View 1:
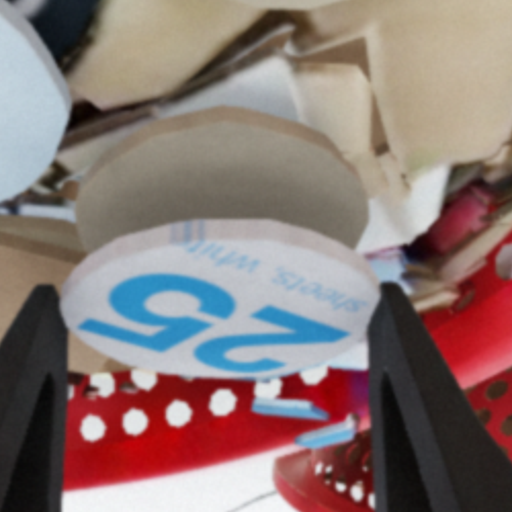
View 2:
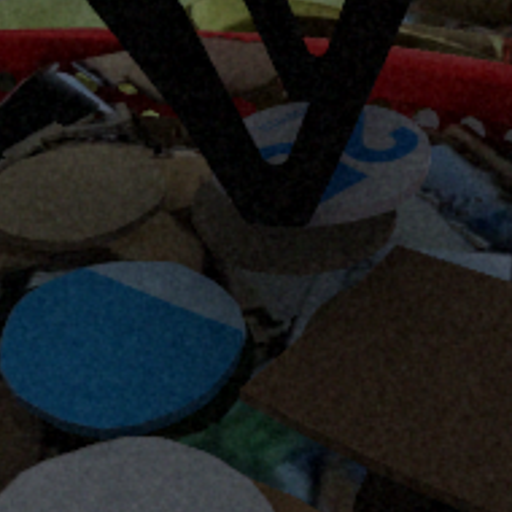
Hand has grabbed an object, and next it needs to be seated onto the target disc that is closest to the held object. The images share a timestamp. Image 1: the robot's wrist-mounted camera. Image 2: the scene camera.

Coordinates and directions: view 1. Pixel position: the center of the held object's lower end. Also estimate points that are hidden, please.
(220, 306)
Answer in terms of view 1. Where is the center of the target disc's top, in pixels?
(221, 229)
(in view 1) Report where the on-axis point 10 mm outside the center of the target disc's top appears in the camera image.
(221, 275)
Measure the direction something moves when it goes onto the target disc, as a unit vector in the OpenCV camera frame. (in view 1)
[0.00, -0.83, 0.55]
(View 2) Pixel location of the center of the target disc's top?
(295, 200)
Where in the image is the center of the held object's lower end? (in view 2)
(319, 161)
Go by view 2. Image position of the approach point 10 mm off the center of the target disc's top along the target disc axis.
(294, 168)
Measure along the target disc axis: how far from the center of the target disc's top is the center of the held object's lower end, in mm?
12.6 mm
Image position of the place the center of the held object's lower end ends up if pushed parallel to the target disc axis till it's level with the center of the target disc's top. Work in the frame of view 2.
(320, 202)
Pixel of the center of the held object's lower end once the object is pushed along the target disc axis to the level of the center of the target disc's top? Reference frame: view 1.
(219, 249)
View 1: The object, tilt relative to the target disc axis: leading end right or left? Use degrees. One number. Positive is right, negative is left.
0
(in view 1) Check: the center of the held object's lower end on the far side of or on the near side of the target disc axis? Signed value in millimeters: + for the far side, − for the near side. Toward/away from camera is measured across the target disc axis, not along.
+6.7
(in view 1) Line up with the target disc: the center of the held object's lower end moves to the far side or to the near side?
Near side
